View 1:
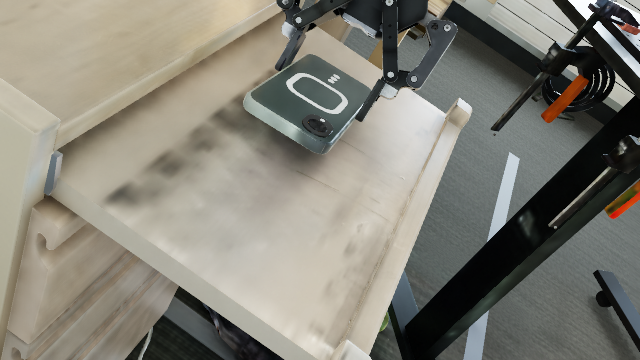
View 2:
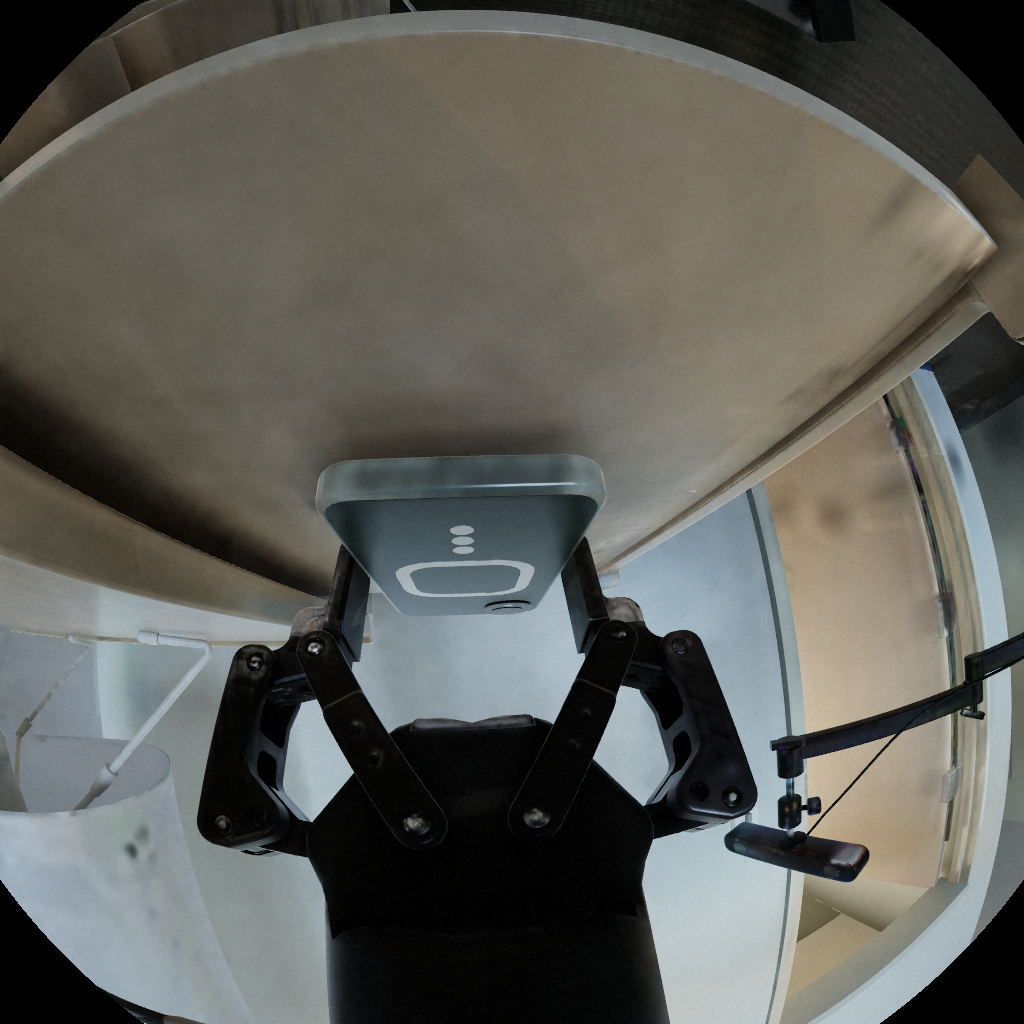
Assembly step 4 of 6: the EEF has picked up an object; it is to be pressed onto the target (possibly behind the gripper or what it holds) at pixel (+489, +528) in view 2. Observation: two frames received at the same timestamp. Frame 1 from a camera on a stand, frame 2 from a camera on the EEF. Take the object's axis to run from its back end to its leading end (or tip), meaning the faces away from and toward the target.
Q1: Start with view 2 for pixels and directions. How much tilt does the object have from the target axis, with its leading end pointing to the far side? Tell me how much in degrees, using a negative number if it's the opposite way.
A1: 7
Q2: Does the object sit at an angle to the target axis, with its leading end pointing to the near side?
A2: no
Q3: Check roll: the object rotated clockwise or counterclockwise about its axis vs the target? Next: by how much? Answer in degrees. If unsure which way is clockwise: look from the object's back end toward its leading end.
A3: 0°
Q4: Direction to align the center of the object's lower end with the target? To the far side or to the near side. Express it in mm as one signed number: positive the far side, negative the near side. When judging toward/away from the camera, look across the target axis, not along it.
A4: 21
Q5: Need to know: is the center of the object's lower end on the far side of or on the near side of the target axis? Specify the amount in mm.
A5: near side, 21 mm
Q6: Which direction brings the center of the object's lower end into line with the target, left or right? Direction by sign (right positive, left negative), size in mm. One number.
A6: 11
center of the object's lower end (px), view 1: (312,103)
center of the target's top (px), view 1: (307,135)
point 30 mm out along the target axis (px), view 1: (323,107)
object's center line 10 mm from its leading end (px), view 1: (317,93)
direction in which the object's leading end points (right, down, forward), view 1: [-0.42, 0.74, 0.52]
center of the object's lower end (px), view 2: (464,553)
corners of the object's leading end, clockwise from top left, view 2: (309,459), (610,451), (534,593), (400,598)
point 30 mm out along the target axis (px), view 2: (497,595)
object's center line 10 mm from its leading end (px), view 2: (465,578)
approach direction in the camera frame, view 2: [-0.12, -0.95, 0.29]
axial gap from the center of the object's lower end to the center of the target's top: 15 mm
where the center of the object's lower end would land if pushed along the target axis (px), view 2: (461,516)
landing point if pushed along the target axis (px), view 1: (305,116)
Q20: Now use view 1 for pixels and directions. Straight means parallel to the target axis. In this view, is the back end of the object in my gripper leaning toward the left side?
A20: Yes
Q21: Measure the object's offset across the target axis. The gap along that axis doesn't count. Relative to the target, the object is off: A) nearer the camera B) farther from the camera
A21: B
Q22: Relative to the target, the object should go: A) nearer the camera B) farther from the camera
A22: A
